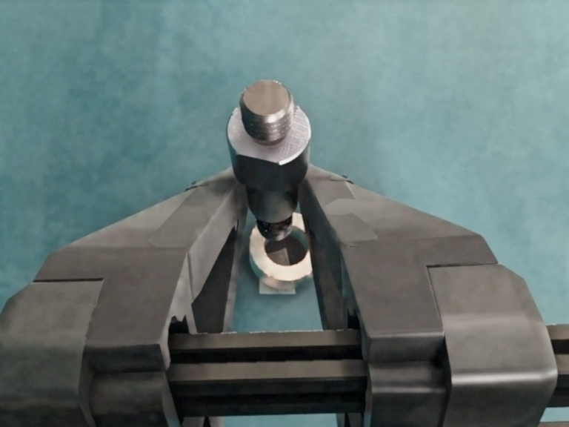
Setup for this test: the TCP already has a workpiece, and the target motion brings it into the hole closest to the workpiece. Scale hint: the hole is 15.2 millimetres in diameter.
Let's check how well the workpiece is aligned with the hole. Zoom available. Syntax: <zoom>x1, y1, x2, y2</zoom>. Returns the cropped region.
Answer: <zoom>180, 160, 340, 320</zoom>
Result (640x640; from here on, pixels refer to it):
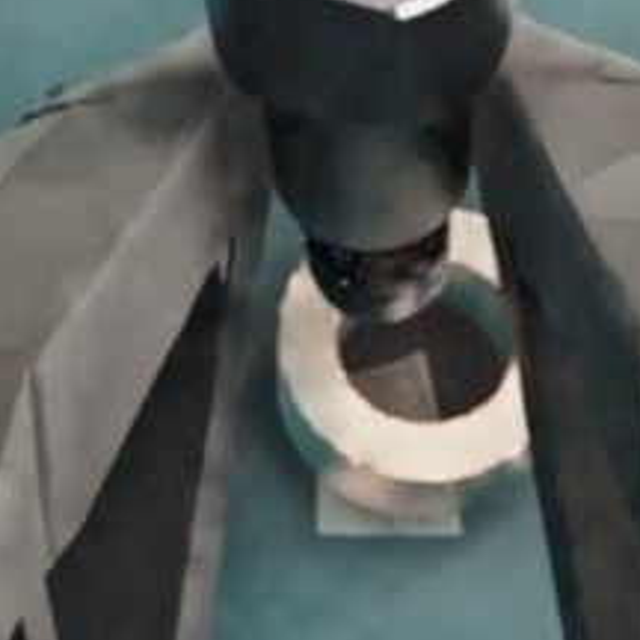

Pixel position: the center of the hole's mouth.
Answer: (425, 338)

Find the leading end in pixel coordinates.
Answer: (380, 265)

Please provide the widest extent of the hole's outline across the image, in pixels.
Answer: 181 px

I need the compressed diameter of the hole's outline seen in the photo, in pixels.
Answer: 166 px

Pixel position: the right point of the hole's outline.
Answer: (515, 350)

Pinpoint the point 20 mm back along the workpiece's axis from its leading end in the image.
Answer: (372, 152)

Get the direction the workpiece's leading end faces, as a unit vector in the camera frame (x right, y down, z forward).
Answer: [0.01, 0.44, 0.90]

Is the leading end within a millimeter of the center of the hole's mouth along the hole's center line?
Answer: No

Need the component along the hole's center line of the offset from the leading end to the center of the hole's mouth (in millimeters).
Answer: 7.8 mm

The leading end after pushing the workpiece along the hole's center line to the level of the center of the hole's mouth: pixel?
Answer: (376, 303)

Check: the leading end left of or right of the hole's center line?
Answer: Left

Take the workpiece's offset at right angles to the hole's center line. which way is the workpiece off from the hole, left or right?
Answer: left

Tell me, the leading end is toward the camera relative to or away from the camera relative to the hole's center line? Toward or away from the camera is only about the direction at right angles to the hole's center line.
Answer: Away

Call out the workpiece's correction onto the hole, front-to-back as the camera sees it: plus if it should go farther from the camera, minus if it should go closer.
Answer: -2.6 mm
